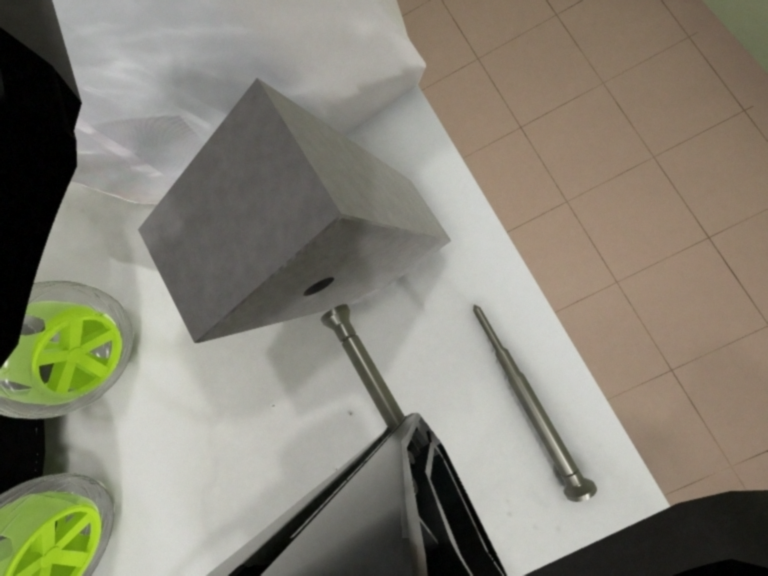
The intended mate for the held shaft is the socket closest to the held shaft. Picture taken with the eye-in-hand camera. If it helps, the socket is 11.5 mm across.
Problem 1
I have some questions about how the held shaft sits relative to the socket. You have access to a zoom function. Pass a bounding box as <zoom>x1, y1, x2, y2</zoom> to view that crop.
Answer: <zoom>220, 250, 420, 450</zoom>
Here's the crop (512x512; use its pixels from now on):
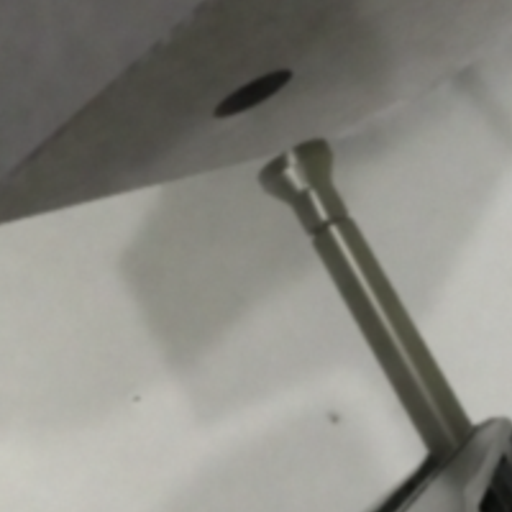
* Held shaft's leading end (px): [290, 157]
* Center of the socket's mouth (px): [253, 94]
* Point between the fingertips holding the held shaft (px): [481, 491]
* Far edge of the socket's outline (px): [258, 103]
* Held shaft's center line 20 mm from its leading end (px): [368, 293]
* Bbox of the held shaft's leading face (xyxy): [255, 135, 325, 179]
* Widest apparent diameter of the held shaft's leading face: 79 px
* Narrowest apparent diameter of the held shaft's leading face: 23 px
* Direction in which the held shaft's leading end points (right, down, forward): [-0.52, -0.81, 0.28]
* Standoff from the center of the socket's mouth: 9.7 mm
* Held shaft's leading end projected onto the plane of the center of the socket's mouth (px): [253, 94]
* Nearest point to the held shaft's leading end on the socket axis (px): [290, 157]
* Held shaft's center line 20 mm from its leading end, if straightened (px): [369, 294]
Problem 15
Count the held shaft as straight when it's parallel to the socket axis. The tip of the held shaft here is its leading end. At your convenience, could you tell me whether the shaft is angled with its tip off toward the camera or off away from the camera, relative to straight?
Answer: Away
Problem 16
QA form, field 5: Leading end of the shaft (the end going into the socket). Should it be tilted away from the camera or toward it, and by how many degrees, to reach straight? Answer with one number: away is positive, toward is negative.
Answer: -8°
